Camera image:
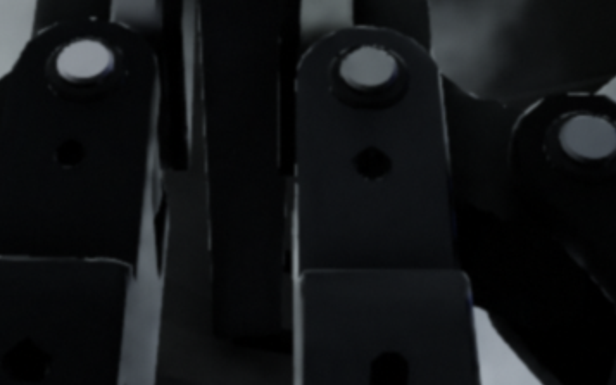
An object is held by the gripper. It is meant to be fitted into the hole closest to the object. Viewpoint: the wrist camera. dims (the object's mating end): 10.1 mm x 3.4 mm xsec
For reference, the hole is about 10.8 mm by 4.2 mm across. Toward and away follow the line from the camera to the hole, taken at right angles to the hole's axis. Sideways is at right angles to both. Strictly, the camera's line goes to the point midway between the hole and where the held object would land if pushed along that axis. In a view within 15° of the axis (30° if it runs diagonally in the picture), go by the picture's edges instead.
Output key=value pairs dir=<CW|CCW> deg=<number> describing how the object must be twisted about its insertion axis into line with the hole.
dir=CW deg=8
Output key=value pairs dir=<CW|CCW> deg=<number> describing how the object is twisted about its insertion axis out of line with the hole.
dir=CCW deg=8
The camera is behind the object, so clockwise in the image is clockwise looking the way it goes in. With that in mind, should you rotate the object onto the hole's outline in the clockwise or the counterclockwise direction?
Rotate it in the clockwise direction.
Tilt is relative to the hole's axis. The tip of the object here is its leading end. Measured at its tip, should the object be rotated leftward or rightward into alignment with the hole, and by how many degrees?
Leftward, 14°
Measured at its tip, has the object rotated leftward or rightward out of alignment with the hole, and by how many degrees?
Rightward, 14°
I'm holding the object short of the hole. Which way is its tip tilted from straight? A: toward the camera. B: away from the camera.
B
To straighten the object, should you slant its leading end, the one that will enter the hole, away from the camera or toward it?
toward
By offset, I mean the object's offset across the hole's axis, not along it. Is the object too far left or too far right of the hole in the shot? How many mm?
Left, 3.1 mm
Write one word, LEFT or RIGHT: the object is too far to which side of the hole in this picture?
LEFT
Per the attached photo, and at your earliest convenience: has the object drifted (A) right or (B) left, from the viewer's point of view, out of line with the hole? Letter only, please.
B
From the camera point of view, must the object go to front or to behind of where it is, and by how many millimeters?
To behind, 2.0 mm
